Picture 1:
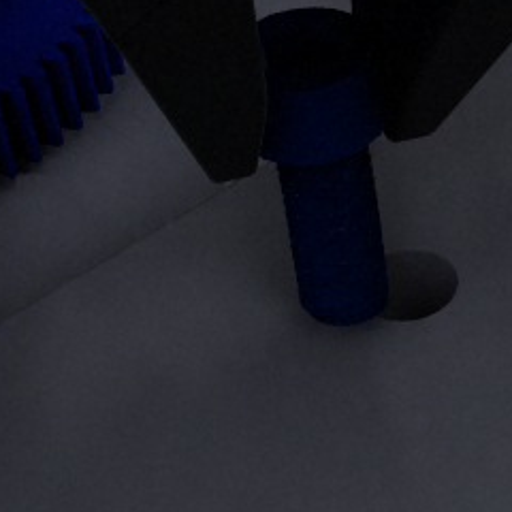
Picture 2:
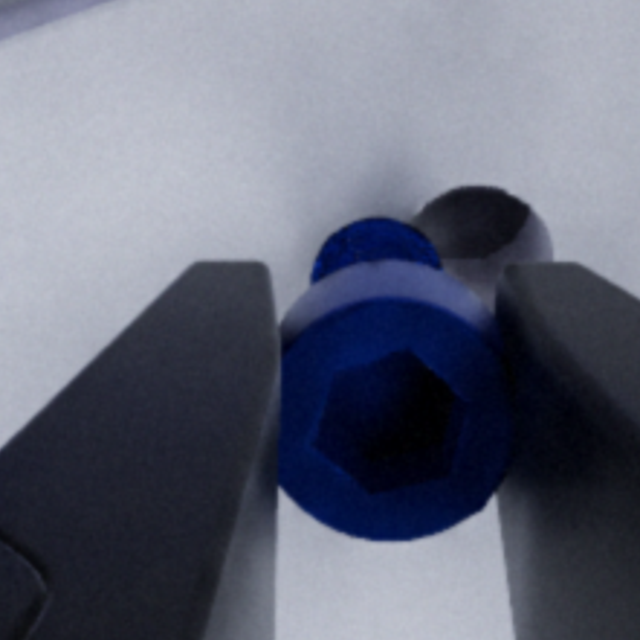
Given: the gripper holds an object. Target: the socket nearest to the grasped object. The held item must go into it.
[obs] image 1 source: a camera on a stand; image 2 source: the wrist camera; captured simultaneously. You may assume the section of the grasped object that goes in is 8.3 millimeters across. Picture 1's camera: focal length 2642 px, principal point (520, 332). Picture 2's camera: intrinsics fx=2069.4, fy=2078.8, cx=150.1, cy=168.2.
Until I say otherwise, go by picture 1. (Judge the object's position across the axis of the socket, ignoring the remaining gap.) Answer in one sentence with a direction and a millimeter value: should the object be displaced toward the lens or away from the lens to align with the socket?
It should be displaced 2.2 mm away from the lens.
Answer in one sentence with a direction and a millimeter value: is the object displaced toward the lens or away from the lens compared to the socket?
It is displaced 2.2 mm toward the lens.
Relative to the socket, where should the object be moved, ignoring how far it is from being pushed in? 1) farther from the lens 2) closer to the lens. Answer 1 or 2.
1
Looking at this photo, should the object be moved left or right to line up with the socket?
It should be moved right.
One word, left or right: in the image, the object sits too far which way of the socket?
left
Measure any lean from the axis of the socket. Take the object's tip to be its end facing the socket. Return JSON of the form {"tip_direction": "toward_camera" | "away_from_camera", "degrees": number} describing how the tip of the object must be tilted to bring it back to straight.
{"tip_direction": "away_from_camera", "degrees": 3.9}
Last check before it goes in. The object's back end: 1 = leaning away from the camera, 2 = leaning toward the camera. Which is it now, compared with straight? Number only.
1
